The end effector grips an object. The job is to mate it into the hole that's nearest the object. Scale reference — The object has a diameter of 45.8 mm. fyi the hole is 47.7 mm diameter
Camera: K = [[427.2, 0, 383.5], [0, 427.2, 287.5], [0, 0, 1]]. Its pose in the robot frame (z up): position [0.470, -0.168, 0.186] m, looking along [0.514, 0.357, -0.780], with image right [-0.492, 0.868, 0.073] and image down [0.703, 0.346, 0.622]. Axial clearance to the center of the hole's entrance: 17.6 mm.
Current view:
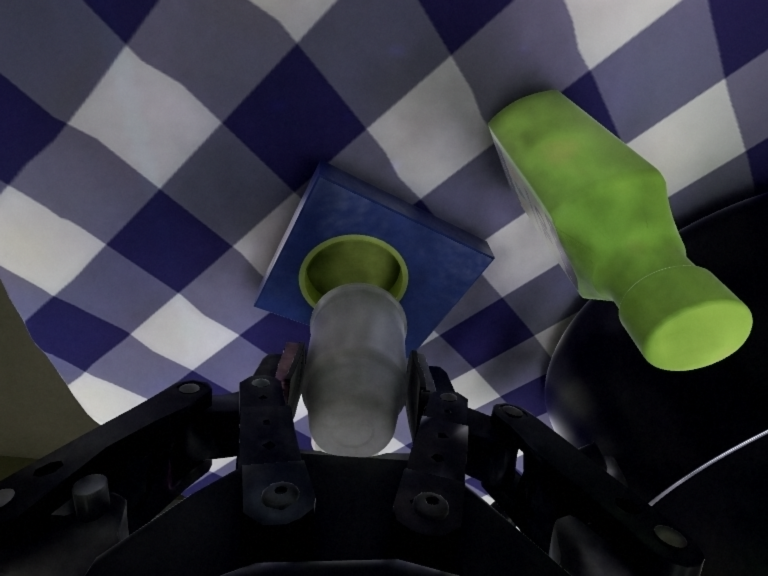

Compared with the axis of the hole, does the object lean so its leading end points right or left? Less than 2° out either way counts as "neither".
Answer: Right
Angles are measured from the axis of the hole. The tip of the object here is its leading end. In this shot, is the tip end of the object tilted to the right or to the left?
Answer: It's tilted to the right.
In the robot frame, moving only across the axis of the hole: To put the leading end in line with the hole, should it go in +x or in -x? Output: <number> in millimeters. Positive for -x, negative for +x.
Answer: 11.2
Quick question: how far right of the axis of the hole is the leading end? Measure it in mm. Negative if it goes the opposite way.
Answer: 1.5
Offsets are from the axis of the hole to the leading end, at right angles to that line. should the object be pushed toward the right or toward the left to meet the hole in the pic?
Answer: toward the left
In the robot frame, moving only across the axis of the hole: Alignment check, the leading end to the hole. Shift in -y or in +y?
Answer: -y
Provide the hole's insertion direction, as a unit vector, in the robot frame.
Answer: [0.00, 0.00, -1.00]
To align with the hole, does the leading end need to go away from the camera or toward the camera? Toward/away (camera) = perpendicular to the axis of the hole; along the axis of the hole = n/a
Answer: Toward
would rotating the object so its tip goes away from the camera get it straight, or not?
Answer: no
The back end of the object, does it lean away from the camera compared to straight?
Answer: No
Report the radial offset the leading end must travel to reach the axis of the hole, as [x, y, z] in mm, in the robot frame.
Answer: [-11.2, -7.9, 0.0]
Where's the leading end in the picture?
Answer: (358, 326)
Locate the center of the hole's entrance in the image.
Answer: (354, 281)
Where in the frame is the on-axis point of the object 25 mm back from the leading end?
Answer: (356, 355)
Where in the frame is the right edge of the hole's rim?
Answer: (402, 279)
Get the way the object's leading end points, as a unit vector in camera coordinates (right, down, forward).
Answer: [-0.02, -0.40, 0.91]
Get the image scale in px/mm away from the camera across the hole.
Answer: 1.6
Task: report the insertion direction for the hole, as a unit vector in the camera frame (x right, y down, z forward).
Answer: [-0.07, -0.62, 0.78]
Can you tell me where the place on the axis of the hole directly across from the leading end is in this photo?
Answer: (354, 304)
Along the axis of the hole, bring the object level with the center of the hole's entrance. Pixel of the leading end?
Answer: (357, 302)
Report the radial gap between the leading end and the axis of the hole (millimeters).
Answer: 13.7 mm
